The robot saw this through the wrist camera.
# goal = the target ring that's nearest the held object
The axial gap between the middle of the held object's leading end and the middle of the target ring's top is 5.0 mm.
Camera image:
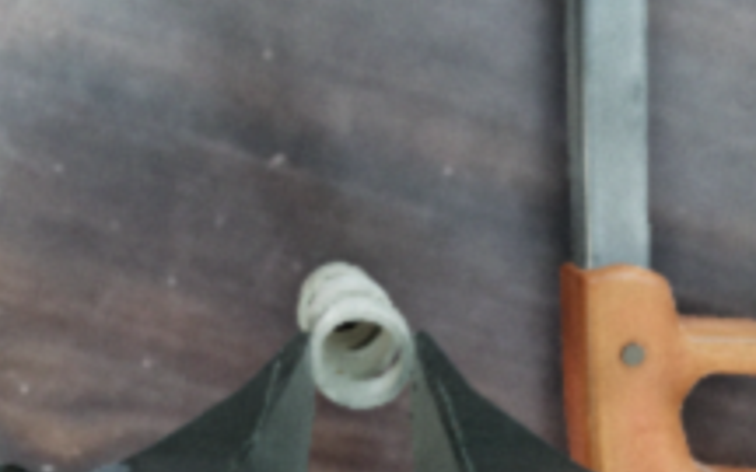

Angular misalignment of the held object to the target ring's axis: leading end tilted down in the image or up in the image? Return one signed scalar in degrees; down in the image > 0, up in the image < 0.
-4
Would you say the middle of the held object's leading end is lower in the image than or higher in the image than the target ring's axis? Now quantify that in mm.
0 mm
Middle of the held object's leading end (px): (361, 343)
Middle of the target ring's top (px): (352, 336)
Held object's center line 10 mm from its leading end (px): (360, 359)
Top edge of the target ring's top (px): (352, 289)
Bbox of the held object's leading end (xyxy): [312, 296, 411, 389]
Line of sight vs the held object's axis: 19°
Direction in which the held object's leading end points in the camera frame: [0.04, -0.30, 0.95]
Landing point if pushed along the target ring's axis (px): (360, 337)
